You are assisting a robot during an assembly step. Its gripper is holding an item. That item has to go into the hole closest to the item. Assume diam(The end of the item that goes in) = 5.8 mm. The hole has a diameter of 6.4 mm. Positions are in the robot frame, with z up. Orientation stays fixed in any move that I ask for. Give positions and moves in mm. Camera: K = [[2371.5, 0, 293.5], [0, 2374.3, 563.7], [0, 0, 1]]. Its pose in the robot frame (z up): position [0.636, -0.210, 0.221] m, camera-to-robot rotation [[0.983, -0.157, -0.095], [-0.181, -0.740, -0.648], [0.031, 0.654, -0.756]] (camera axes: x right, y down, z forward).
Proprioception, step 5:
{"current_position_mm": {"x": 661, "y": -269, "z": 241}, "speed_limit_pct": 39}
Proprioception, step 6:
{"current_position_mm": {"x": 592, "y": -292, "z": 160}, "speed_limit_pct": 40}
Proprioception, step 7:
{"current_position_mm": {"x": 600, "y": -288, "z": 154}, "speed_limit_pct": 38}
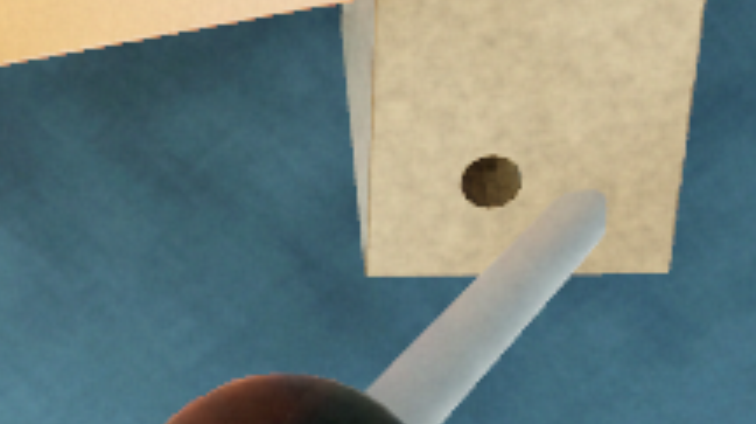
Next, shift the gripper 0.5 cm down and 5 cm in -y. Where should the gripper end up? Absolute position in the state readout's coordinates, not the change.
{"x": 600, "y": -338, "z": 149}
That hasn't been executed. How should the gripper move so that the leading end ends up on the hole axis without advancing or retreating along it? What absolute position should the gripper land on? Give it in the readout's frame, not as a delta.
{"x": 591, "y": -292, "z": 154}
